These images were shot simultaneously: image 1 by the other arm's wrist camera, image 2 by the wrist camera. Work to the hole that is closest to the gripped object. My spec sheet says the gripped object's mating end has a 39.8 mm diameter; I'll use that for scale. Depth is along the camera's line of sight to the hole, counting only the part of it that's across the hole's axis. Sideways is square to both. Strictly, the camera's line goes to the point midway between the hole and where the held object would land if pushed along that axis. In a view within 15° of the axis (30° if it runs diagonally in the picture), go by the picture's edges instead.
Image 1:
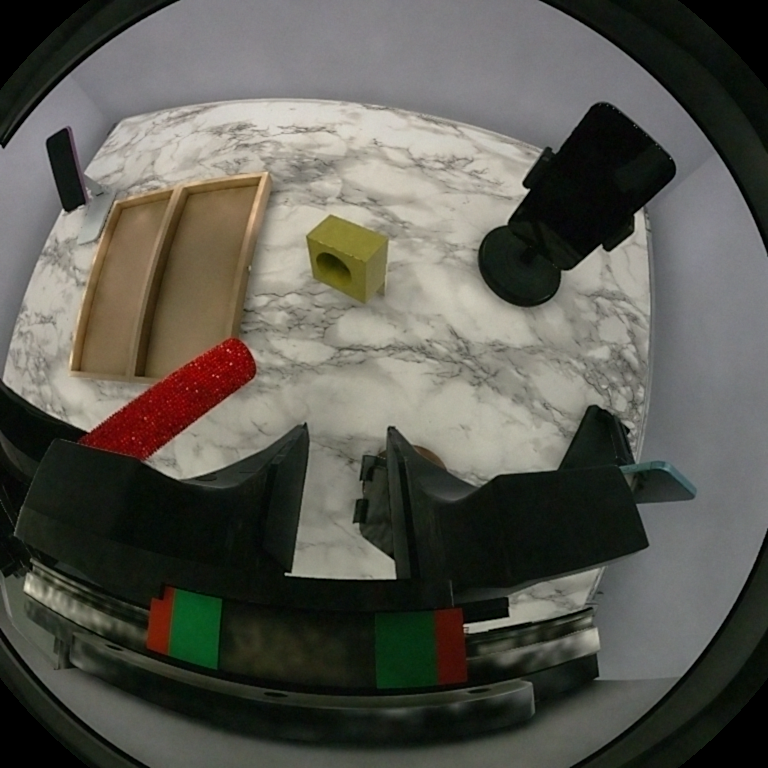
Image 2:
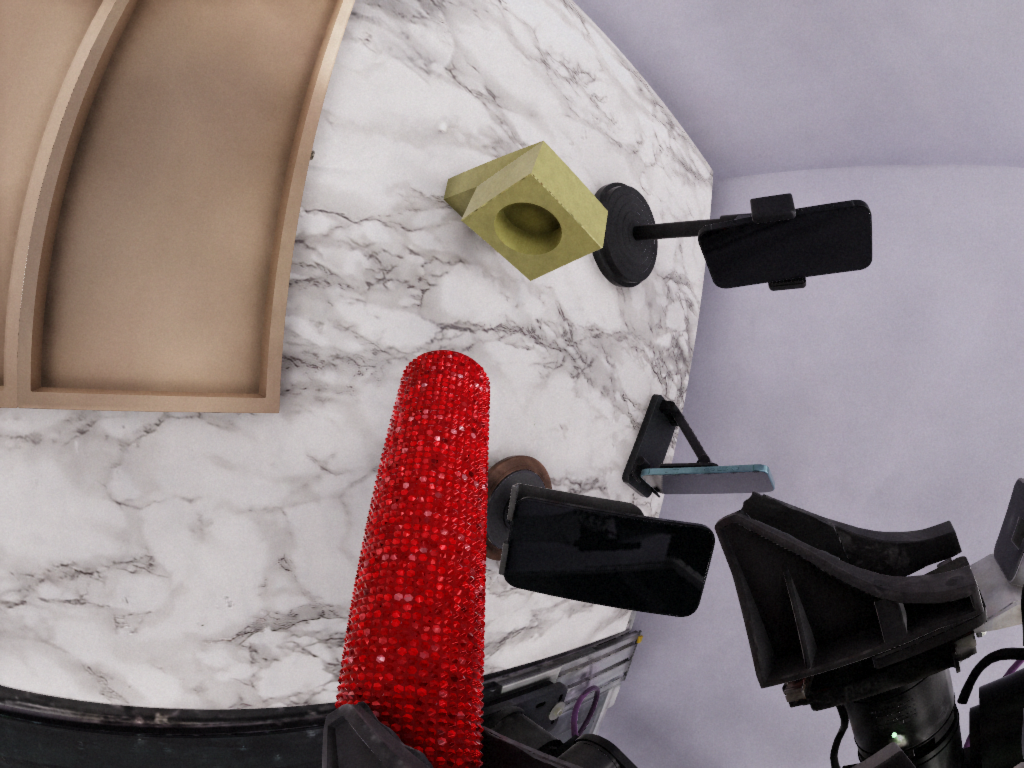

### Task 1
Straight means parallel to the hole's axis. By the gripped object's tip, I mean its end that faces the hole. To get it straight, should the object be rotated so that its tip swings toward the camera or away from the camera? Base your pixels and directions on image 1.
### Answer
Toward the camera
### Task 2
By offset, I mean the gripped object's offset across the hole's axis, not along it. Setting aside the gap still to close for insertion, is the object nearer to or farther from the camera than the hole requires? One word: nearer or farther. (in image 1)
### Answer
farther
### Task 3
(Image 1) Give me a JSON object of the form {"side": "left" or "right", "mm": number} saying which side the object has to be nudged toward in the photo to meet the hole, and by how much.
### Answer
{"side": "right", "mm": 8.9}
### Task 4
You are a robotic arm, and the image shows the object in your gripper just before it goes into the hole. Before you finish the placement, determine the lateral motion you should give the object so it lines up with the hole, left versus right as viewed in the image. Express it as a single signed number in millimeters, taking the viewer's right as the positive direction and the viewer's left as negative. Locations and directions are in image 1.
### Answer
+8.9 mm
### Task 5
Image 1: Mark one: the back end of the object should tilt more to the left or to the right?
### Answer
right
